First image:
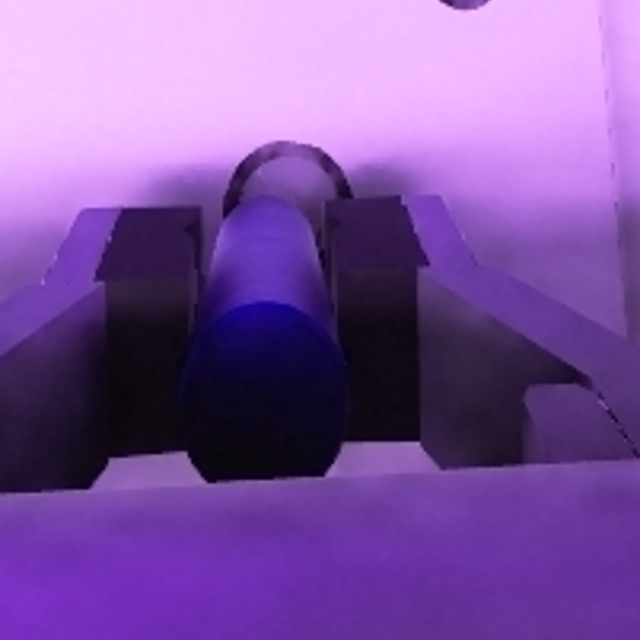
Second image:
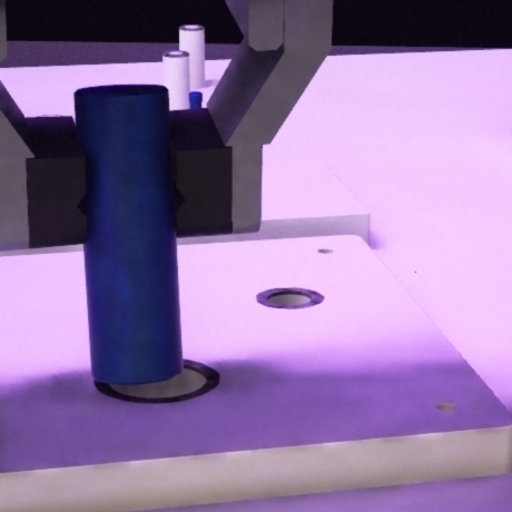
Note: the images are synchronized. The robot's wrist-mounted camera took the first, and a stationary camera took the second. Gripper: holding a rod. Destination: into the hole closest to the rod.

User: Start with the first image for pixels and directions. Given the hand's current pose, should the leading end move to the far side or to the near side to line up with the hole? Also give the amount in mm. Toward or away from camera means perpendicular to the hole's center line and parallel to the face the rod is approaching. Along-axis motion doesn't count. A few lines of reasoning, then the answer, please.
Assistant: The first image: leading end at (265,248), hole at (289,210)
The second image: leading end at (137,374), hole at (157,379)
Let g be the gap along the axis, d the offset away from the first image's camera, and s the offset to the right in the first image
s ≈ -4.2 mm
In the first image it looks 4.7 mm out along the axis: 0.33 g + 0.94 d + 0.05 s = 4.7
In the second image it looks 1.1 mm out along the axis: 0.93 g - 0.36 d + 0.07 s = 1.1
Solving: g = 3.1 mm, d = 4.1 mm
So: 4.1 mm to the near side
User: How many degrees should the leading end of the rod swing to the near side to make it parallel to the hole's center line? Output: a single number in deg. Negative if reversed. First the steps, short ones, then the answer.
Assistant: Leading end at (265,248)
30 mm back along its center line: (265,320)
If it were straight, that would be at (268,358)
The difference has a component of 36.4 px to the near side
At about 9.36 px/mm, that's 36.4 / 9.36 = 3.9 mm
Its back end leans asin(3.9 / 30) = 7° that way, so its leading end points to the far side
So: 7
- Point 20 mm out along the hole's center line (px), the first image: (295,265)
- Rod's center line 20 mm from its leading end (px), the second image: (131,259)
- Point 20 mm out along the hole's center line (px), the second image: (154,270)
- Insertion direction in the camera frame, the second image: [-0.02, 0.94, 0.33]
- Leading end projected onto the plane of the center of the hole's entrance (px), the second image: (138,390)
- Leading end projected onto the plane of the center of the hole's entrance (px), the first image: (265,240)
